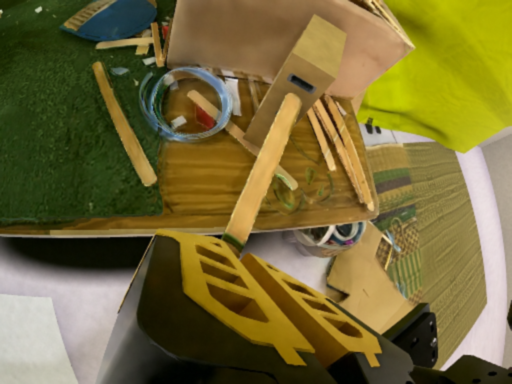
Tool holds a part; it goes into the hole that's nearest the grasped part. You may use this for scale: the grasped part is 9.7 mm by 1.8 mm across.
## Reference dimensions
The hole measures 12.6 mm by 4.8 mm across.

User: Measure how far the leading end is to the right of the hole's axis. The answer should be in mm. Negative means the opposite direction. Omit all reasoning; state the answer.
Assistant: 0

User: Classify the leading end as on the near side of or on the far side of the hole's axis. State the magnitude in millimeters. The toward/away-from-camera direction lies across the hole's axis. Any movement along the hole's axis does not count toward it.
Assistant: Far side, 4 mm

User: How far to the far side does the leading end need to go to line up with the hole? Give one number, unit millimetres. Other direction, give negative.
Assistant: -4

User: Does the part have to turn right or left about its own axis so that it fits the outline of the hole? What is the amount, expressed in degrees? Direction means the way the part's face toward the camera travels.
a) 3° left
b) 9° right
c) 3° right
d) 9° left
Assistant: d

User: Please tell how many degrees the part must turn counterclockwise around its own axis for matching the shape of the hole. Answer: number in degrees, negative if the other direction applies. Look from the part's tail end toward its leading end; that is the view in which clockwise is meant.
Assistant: 9

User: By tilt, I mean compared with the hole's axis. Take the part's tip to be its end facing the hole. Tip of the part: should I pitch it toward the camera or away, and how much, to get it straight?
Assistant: Away, 6°

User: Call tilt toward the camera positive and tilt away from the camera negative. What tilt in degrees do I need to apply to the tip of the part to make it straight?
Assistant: -6°

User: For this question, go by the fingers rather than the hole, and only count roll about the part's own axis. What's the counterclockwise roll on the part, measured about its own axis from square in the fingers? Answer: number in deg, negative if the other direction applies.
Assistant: 2
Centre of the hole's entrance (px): (301, 83)
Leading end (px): (296, 95)
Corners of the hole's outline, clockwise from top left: (293, 74), (314, 87), (310, 92), (289, 80)
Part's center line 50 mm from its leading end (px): (260, 178)
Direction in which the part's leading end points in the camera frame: [0.37, -0.88, 0.31]
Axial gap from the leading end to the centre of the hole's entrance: 5 mm
